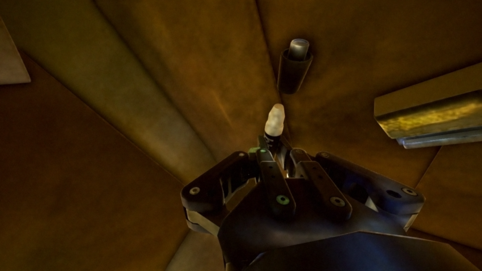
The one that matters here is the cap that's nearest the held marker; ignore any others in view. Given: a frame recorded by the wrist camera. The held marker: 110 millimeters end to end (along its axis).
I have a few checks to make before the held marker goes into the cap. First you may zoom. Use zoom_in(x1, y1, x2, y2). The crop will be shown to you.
zoom_in(240, 40, 340, 140)
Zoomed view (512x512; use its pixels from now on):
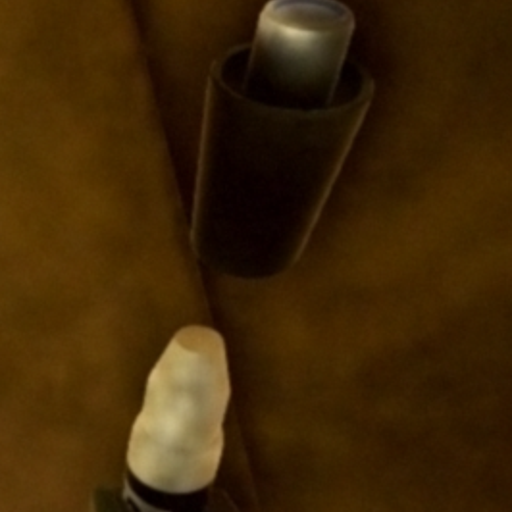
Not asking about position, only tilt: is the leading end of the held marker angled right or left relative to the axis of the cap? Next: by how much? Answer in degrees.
left, 1.1°
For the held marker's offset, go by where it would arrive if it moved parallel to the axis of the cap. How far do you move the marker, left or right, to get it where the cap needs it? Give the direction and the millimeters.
3 mm right
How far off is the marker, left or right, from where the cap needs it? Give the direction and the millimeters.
3 mm left
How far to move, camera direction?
3 mm toward the camera.
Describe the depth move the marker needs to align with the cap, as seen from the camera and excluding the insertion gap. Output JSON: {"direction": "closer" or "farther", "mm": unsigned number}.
{"direction": "closer", "mm": 3}
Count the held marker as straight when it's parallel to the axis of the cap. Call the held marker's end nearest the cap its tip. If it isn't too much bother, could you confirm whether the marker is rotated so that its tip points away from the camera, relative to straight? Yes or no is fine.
Yes
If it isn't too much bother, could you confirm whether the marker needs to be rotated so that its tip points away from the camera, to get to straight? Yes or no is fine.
No
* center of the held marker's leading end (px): (199, 339)
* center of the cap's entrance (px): (244, 244)
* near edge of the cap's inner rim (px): (237, 275)
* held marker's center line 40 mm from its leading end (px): (162, 500)
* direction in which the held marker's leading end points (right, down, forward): [0.01, -0.69, -0.72]
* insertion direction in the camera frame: [-0.01, -0.60, -0.80]
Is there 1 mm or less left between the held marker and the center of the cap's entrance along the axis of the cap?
no
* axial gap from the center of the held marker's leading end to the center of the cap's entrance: 0.021 m
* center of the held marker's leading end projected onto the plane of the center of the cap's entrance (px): (227, 228)
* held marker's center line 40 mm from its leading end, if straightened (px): (163, 484)
